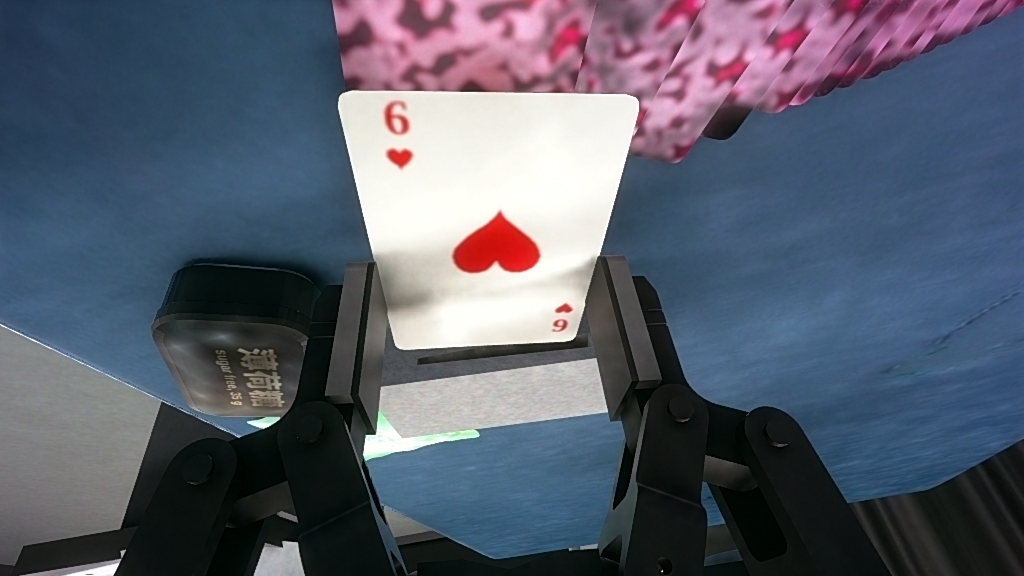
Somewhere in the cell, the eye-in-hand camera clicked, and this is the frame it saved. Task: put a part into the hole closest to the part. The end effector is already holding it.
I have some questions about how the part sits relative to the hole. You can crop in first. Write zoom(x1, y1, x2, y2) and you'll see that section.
zoom(230, 20, 700, 490)
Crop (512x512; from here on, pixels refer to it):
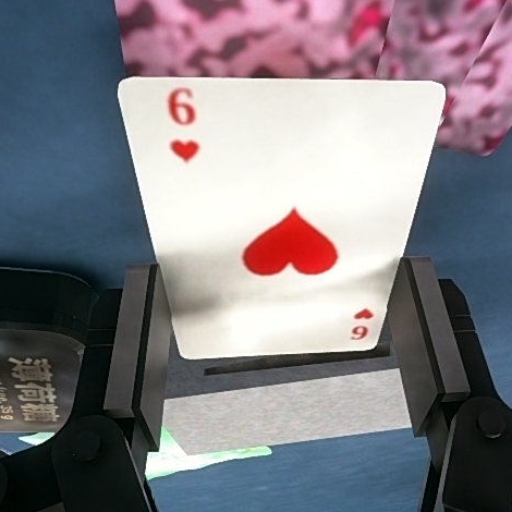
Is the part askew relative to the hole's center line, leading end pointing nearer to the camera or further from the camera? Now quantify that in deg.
1° nearer
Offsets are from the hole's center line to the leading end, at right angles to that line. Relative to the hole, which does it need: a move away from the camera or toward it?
away
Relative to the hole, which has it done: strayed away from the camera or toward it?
toward
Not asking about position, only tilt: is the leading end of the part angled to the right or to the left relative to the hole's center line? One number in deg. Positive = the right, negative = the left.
-9
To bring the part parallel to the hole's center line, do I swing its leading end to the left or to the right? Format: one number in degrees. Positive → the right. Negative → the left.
9
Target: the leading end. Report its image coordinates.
(279, 354)
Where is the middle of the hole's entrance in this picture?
(296, 359)
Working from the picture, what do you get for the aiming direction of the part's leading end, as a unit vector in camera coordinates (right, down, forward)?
[-0.05, 0.63, 0.78]
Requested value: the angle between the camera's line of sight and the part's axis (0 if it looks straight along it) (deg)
32
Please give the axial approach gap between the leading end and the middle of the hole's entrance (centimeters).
1.6
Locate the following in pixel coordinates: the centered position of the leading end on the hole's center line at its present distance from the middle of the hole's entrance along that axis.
(290, 333)
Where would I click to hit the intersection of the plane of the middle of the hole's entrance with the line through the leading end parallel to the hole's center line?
(287, 379)
